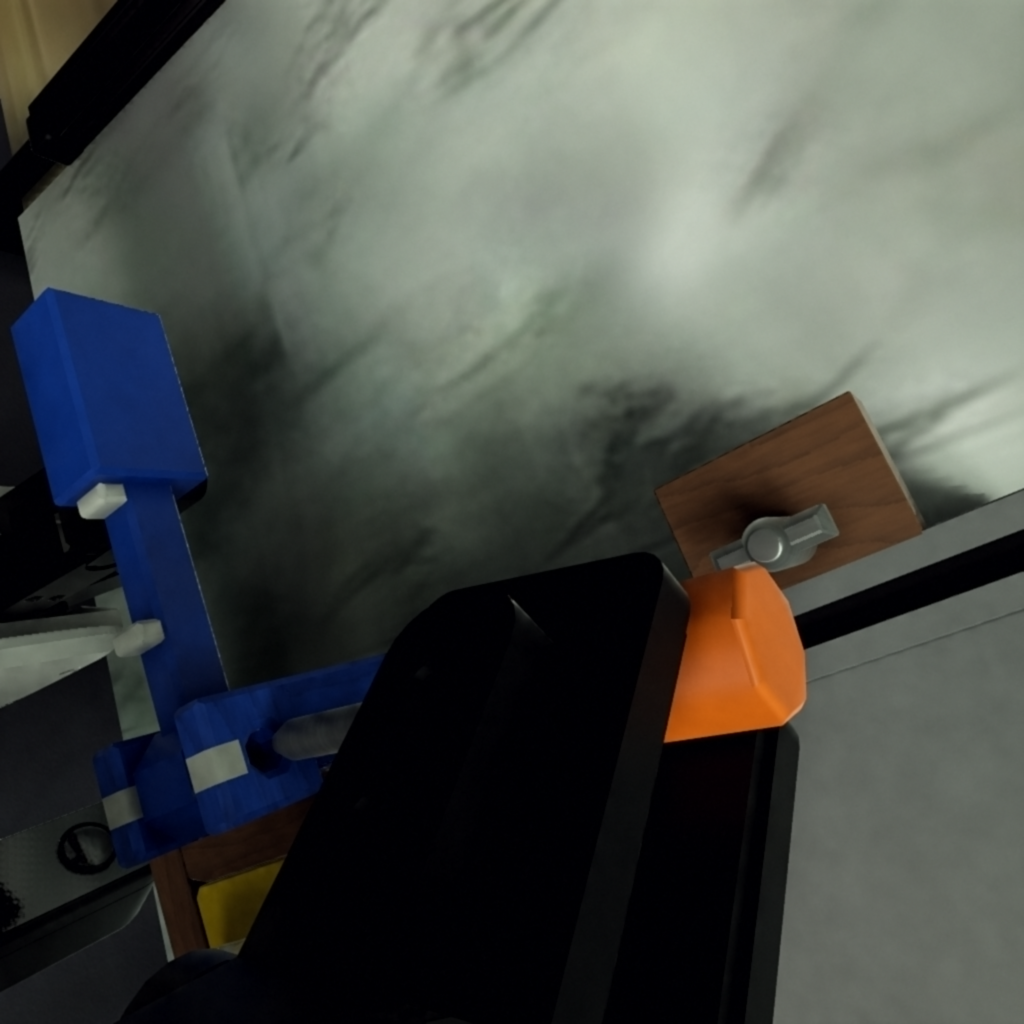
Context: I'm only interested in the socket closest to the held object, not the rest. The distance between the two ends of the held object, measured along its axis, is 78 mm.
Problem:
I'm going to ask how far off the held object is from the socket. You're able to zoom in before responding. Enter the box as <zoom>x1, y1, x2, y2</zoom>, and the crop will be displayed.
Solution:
<zoom>200, 650, 370, 820</zoom>
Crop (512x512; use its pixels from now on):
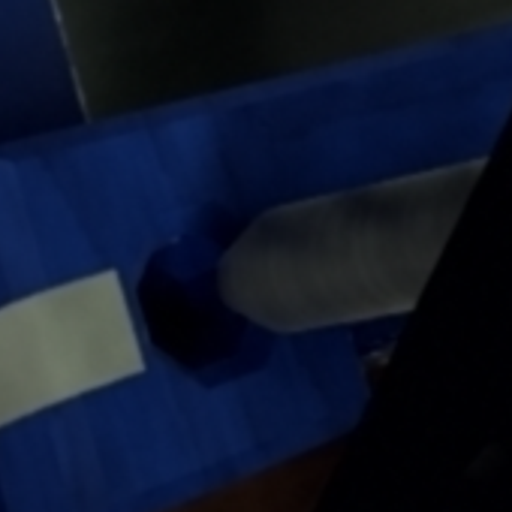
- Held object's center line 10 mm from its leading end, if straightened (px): (369, 221)
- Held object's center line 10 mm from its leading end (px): (364, 252)
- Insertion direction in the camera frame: [-0.78, 0.42, 0.47]
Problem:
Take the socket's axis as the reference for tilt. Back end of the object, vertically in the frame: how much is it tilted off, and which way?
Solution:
7°, down
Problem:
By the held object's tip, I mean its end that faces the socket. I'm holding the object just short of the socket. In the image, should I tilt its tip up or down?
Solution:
Down
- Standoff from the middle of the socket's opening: 1.9 mm
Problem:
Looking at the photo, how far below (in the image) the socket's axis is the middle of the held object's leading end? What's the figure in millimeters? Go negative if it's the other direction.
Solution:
0.0
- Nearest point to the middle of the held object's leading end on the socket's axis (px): (233, 281)
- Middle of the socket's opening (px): (208, 292)
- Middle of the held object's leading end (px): (236, 279)
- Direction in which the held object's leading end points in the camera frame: [-0.78, 0.29, 0.56]
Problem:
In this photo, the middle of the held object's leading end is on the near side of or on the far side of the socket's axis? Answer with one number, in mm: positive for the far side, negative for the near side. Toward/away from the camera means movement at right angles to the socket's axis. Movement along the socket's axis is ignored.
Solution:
0.3
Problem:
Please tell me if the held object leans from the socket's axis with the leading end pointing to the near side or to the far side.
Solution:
Far side
